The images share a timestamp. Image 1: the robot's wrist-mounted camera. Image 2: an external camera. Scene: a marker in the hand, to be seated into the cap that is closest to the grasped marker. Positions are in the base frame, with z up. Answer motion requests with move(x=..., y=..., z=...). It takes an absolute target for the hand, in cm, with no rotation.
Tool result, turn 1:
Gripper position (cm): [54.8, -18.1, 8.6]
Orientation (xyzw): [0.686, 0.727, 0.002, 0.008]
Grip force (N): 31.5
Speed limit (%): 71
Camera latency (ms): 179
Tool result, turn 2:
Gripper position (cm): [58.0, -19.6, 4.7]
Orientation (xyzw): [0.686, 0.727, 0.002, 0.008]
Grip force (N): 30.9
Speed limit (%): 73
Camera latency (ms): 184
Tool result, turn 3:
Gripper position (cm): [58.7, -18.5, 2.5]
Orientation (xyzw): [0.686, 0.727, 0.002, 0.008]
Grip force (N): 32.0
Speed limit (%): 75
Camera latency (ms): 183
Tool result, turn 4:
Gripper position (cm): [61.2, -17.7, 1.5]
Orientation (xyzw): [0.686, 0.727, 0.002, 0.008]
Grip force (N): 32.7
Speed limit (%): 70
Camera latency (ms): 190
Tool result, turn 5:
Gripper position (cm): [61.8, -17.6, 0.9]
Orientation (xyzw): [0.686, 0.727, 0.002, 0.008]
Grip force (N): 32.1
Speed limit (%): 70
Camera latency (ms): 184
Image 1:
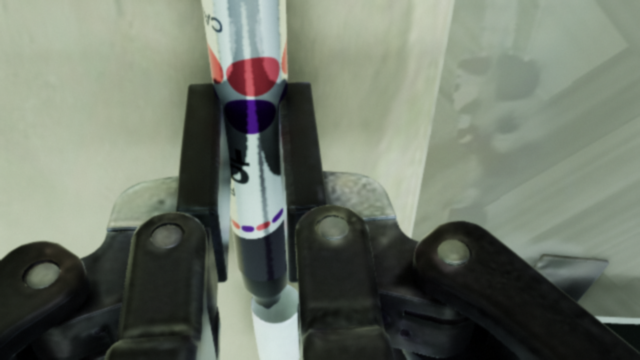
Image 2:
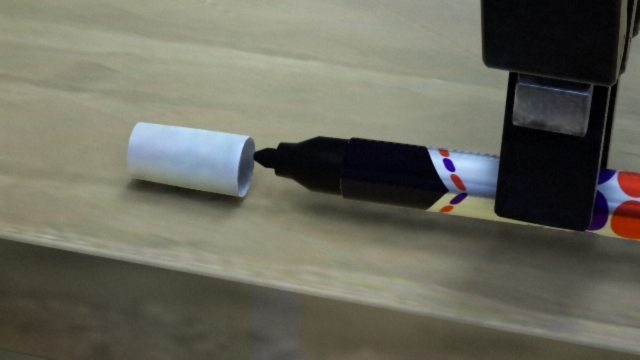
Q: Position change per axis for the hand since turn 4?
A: [0.6, 0.1, -0.6]
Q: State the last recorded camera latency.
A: 184 ms
